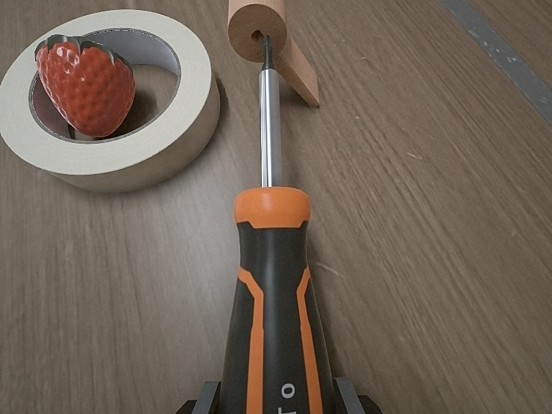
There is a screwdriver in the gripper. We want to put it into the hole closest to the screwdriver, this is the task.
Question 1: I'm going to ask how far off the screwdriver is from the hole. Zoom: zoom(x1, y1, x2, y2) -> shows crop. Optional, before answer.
zoom(210, 0, 340, 130)
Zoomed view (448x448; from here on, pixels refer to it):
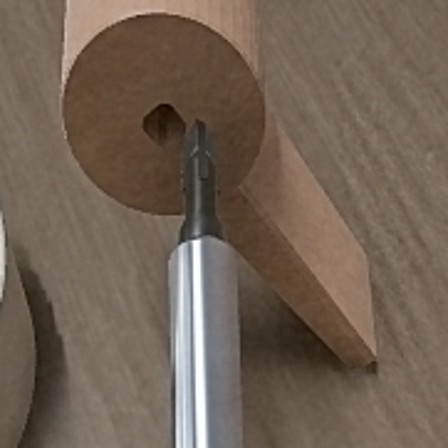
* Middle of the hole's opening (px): (164, 126)
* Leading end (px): (199, 123)
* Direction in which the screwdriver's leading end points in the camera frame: [-0.03, -0.99, 0.15]
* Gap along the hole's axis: 6.0 mm
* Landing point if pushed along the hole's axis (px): (198, 90)
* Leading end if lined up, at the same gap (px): (164, 158)
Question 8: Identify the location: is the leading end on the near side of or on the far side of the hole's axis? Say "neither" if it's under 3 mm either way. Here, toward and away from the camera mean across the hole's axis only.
Near side
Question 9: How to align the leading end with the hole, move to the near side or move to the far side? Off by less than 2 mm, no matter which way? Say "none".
Far side
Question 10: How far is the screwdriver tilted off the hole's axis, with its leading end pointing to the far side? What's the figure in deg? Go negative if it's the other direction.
-10
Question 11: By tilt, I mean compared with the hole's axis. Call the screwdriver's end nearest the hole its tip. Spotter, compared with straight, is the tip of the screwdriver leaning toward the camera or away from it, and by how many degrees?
Toward the camera, 10°
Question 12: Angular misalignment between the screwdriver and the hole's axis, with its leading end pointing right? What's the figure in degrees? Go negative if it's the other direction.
-1
